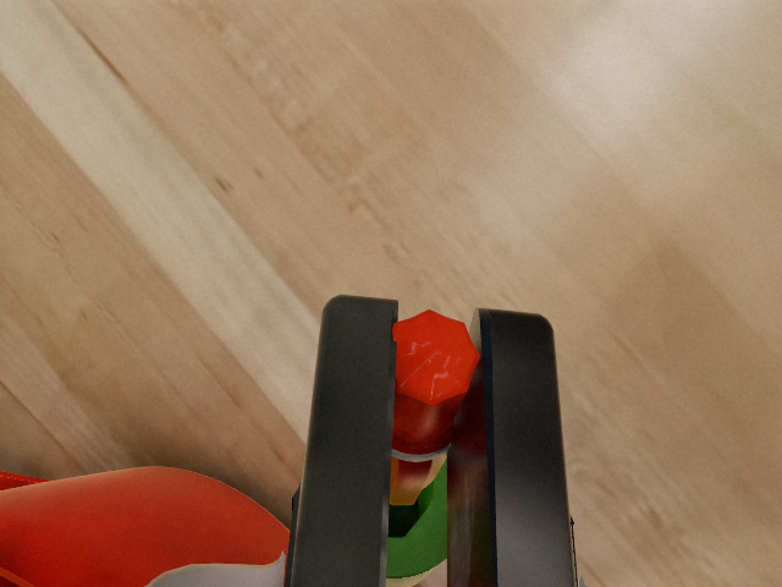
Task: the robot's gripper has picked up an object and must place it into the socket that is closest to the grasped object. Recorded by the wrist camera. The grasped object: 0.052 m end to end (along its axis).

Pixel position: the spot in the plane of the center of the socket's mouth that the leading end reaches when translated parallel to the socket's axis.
x=392, y=489
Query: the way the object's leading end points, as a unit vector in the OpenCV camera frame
[-0.04, 0.33, 0.94]
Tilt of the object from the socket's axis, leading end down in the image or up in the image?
up
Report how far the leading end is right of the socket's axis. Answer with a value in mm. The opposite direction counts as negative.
-0.1
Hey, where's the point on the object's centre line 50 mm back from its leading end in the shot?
x=429, y=369
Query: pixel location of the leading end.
x=401, y=459
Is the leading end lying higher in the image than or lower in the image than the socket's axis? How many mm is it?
higher, 0.2 mm
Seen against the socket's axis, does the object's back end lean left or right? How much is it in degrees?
left, 1°
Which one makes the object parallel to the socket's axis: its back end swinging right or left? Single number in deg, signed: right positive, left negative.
1
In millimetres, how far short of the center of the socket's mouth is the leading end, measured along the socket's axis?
Unclear when looking along the axis: about 20 to 37 mm. A look from the side would help.
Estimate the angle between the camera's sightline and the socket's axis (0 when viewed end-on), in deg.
9°
